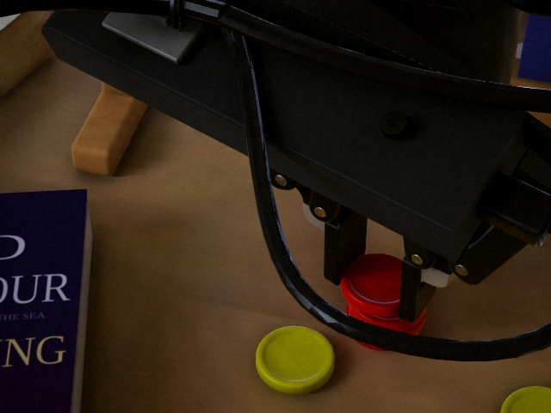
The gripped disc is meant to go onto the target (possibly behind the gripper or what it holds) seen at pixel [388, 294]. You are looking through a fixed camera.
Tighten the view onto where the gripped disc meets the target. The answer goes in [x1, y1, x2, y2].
[280, 190, 470, 380]
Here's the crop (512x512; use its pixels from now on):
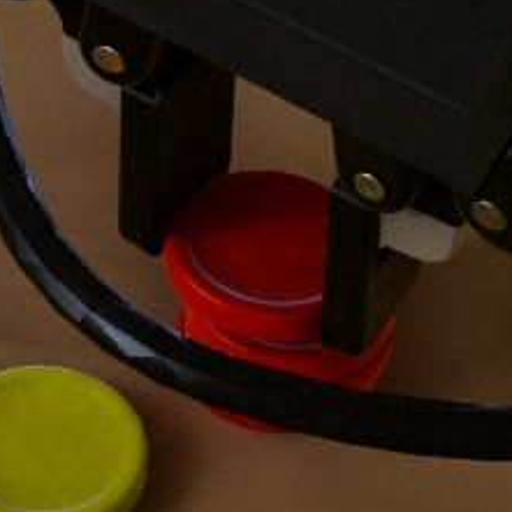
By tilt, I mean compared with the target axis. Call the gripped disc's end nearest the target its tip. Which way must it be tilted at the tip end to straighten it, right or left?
right
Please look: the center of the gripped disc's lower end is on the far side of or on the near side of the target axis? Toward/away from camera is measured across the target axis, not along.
near side
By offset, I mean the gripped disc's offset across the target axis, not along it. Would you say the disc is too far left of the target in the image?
Yes
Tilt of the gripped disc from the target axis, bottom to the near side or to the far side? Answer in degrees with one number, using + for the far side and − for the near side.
-3
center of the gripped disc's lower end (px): (267, 267)
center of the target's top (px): (291, 281)
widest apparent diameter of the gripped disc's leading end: 212 px
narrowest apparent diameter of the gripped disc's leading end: 148 px
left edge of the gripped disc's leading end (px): (162, 252)
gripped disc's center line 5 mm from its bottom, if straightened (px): (270, 244)
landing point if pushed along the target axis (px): (264, 297)
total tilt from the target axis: 4°
